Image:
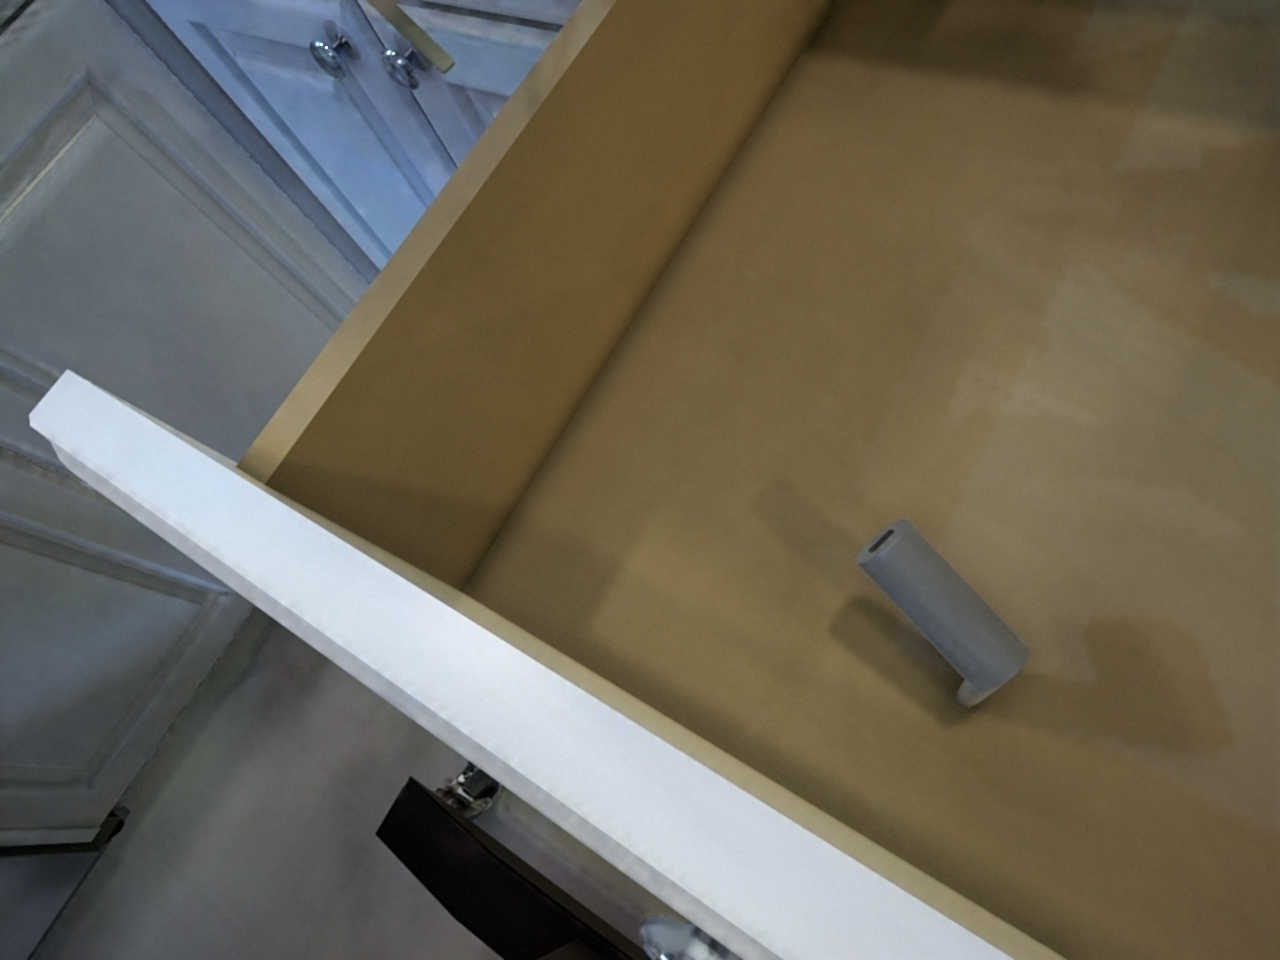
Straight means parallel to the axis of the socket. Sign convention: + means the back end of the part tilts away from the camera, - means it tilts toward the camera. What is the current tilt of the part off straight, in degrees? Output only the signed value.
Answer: -6
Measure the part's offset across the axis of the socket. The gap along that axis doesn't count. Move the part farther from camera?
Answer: No
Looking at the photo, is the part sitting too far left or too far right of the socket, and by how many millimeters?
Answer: Too far right, 2.9 mm
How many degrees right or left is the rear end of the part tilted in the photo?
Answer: 3° left.
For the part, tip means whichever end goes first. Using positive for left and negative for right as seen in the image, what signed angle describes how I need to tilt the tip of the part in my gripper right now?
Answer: 3°
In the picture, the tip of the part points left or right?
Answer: right
